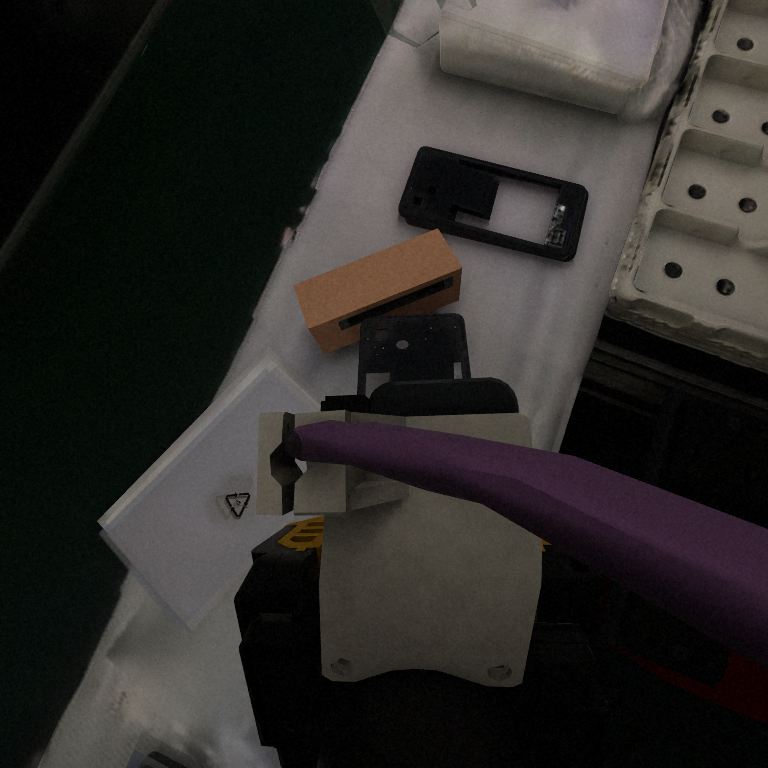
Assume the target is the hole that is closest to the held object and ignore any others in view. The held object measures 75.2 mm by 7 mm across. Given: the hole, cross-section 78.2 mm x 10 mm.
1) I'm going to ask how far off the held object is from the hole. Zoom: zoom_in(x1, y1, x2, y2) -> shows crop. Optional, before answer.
zoom_in(270, 210, 500, 440)
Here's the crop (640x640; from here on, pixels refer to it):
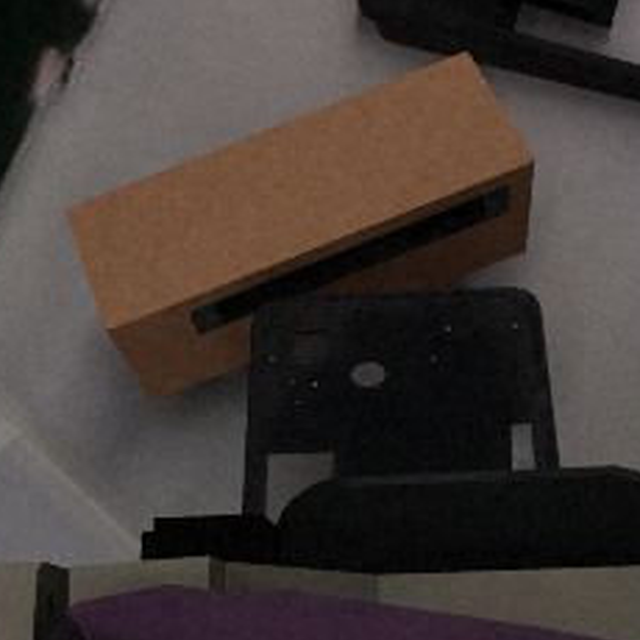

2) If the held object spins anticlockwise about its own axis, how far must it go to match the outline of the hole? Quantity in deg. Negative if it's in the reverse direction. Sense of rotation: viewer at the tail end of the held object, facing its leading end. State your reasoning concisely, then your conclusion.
Across its leading end, its midline runs from (264, 304) to (526, 291)
Matched to the hole, that would run from (265, 308) to (527, 286)
So it's rolled about 3° clockwise
Final answer: 3

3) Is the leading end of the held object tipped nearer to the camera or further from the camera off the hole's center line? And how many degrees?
Further, 8°

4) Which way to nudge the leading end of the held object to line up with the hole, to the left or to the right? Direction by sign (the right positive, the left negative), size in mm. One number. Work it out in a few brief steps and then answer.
Leading end at (394, 297), hole at (352, 260)
Gap along the axis ≈ 15.8 mm
Pushed straight in, it lands at (371, 253)
Its miss has a component of 20.7 px to the right
Scale that way ≈ 3.73 px/mm
Offset = 20.7 / 3.73 = 5.5 mm
Final answer: -5.5

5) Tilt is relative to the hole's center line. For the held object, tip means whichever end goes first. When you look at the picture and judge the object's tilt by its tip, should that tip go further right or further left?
The tip should go further left.

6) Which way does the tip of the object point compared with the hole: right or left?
Right

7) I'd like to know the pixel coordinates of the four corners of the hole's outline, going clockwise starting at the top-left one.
(213, 304), (485, 195), (484, 219), (222, 324)

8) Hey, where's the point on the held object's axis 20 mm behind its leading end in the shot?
(396, 360)

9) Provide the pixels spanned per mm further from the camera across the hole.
2.2

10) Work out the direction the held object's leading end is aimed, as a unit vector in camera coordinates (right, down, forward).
[0.01, -0.89, 0.46]

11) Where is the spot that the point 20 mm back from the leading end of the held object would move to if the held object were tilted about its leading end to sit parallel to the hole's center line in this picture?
(424, 357)
